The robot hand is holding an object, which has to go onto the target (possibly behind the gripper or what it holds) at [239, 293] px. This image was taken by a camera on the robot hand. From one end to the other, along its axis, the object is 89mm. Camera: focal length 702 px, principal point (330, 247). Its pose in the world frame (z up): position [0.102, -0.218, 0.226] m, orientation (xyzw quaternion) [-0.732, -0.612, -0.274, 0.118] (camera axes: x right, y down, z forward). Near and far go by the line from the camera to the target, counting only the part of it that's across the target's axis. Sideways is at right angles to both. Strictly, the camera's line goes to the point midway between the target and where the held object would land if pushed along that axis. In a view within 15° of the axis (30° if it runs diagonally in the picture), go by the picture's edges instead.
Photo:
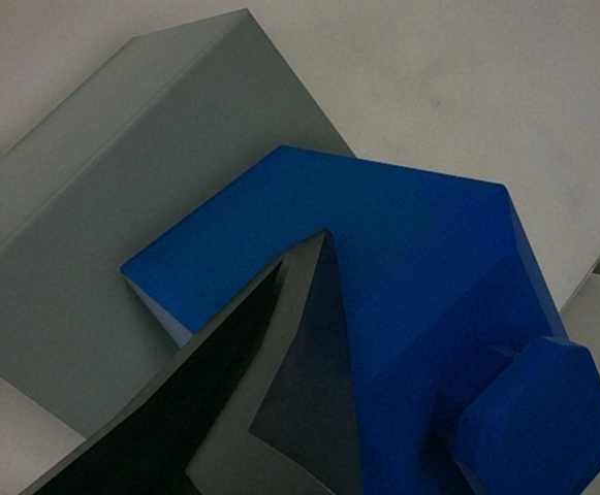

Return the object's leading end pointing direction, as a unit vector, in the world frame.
[-0.03, 0.04, -1.00]
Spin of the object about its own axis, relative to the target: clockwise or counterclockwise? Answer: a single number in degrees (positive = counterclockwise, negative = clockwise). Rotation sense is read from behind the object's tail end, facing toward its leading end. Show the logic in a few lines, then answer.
Across its leading end, its midline runs from (176, 343) to (327, 219)
Matched to the target, that would run from (185, 353) to (320, 209)
So it's rolled about 9° clockwise
Final answer: -9
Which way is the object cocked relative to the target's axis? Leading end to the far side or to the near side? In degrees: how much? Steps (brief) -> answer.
Leading end at (255, 278)
50 mm back along its center line: (378, 348)
If it were straight, that would be at (387, 336)
The difference has a component of 2.3 px to the near side
At about 4.37 px/mm, that's 2.3 / 4.37 = 0.5 mm
Its tail end leans asin(0.5 / 50) = 1° that way, so its leading end points to the far side
Final answer: far side, 1°
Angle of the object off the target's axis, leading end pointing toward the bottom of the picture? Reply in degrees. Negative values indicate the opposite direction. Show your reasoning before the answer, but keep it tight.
Leading end at (255, 278)
50 mm back along its center line: (378, 348)
If it were straight, that would be at (387, 336)
The difference has a component of 14.4 px toward the bottom of the picture
At about 5.8 px/mm, that's 14.4 / 5.8 = 2.5 mm
Its tail end leans asin(2.5 / 50) = 3° that way, so its leading end points toward the top of the picture
Final answer: -3
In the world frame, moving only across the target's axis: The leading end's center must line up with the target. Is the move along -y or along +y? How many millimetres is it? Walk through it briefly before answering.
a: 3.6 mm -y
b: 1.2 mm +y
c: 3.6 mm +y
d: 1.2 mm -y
Move toward the bottom of the picture ≈ 4.5 mm, along [0.80, -0.60, 0.00]
Move to the far side ≈ -1.1 mm, along [0.60, 0.80, 0.00]
y: 4.5 × -0.6 + -1.1 × 0.8 = -3.6 mm
Final answer: a
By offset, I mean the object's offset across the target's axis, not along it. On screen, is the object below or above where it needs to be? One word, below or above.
above
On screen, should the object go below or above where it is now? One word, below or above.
below
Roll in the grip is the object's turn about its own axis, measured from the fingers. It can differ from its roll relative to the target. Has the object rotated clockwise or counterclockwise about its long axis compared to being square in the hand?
clockwise
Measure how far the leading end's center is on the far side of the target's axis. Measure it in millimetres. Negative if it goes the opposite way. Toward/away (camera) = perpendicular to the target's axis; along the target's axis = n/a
+1.1
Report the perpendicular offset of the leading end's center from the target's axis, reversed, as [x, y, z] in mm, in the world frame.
[2.9, -3.6, 0.0]
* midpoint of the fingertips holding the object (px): (368, 330)
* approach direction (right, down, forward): [-0.55, -0.16, 0.82]
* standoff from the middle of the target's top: 1.8 mm
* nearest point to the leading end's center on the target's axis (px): (242, 294)
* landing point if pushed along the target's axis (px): (251, 277)
